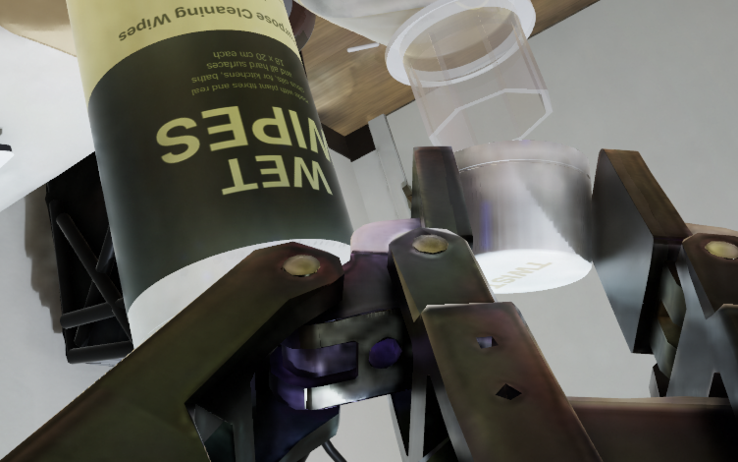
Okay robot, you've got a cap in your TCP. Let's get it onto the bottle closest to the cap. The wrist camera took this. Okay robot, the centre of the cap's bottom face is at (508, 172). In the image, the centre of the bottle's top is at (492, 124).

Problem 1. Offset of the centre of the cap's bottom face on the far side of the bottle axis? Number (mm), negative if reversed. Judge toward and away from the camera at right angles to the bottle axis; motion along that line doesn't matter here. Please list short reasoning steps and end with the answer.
Leading end at (508, 172), bottle at (492, 124)
Gap along the axis ≈ 9.2 mm
Pushed straight on, it lands at (493, 134)
Its miss has a component of 9.9 px further from the camera
Scale that way ≈ 2.05 px/mm
Offset = 9.9 / 2.05 = 4.8 mm
Answer: 4.8
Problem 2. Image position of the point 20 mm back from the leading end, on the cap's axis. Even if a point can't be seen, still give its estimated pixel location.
(515, 266)
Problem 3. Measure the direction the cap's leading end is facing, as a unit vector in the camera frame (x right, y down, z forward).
[-0.01, -0.94, 0.33]
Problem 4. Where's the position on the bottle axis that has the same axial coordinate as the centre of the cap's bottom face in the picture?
(507, 163)
